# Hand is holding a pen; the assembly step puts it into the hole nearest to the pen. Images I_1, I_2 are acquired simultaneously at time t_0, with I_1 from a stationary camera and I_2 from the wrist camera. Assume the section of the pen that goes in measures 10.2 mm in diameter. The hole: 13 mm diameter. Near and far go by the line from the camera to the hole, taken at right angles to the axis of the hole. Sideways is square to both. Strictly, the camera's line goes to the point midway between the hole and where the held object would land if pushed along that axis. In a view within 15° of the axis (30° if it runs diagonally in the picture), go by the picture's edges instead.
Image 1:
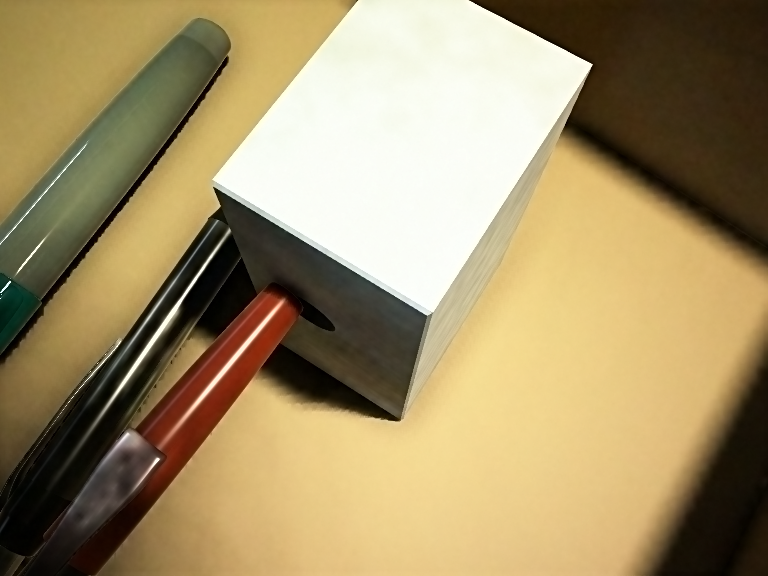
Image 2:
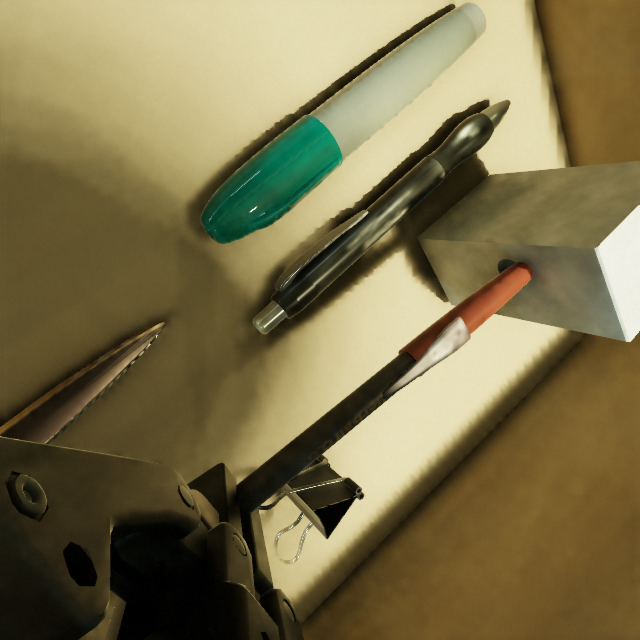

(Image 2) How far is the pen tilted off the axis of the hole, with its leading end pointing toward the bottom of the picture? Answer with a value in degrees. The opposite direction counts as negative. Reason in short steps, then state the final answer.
Leading end at (524, 270)
50 mm back along its center line: (422, 353)
If it were straight, that would be at (428, 362)
The difference has a component of 11.2 px toward the top of the picture
At about 3.14 px/mm, that's 11.2 / 3.14 = 3.6 mm
Its back end leans asin(3.6 / 50) = 4° that way, so its leading end points toward the bottom of the picture
=> 4
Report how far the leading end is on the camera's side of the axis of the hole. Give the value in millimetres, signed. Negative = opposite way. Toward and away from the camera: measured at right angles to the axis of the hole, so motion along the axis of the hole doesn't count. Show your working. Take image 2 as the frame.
Image 2: leading end at (524, 270), hole at (512, 273)
Image 1: leading end at (288, 294), hole at (306, 311)
Let g be the gap along the axis, d the offset away from image 2's camera, and s the offset downward in image 2
s ≈ 2.0 mm
In image 2 it looks -3.5 mm out along the axis: 0.83 g + 0.56 d = -3.5
In image 1 it looks -4.5 mm across the axis (right is positive): 0.78 d + 0.63 s = -4.5
Solving: g = 0.8 mm, d = -7.4 mm
=> 7.4
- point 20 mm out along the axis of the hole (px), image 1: (244, 398)
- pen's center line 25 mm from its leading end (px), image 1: (196, 404)
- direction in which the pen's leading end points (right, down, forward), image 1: [0.60, -0.76, 0.27]
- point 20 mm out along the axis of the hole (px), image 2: (477, 307)
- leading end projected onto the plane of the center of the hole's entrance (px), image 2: (525, 268)
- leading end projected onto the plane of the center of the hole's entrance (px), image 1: (290, 290)
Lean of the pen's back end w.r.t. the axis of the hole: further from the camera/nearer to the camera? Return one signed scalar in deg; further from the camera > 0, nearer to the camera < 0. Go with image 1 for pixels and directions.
2
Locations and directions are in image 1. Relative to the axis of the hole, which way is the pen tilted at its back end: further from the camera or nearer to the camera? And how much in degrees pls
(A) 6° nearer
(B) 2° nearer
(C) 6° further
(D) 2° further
D
